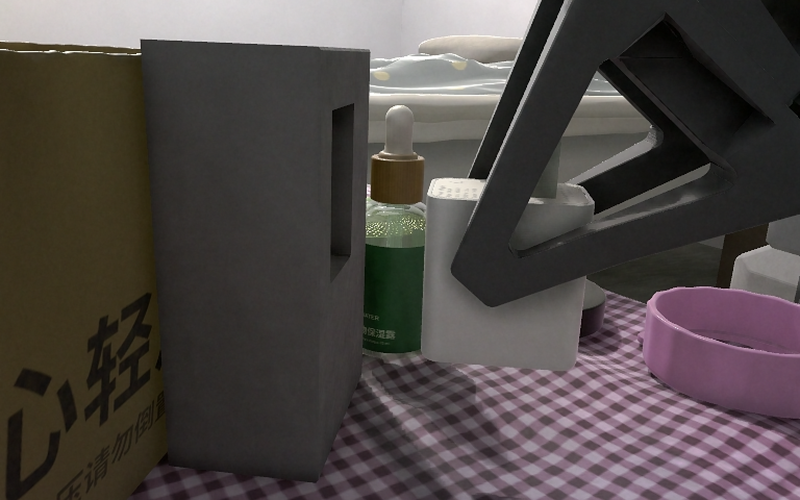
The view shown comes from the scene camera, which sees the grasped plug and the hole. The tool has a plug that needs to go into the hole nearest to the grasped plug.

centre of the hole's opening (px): [342, 190]
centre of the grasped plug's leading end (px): [425, 266]
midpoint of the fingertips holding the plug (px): [465, 267]
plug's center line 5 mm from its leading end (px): [444, 267]
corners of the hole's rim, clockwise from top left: [332, 110], [354, 102], [351, 255], [330, 285]
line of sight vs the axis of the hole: 78 degrees
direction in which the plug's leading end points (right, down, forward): [-0.99, -0.06, 0.10]
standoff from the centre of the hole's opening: 24.3 mm
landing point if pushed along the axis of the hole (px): [336, 259]
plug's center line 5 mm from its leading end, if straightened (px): [444, 268]

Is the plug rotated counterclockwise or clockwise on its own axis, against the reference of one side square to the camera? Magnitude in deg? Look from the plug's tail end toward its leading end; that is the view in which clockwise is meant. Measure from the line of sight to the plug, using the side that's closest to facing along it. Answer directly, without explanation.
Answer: counterclockwise, 19 degrees

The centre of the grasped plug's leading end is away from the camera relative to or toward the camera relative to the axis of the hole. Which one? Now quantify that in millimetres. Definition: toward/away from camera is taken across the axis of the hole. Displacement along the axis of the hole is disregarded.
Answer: toward, 1.4 mm

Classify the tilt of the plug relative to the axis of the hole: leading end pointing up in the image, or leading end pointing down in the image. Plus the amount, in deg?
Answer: down, 1 degree

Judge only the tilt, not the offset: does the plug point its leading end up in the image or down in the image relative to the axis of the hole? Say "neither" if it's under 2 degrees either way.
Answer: neither

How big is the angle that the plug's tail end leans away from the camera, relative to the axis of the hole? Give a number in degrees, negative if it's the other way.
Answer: 1
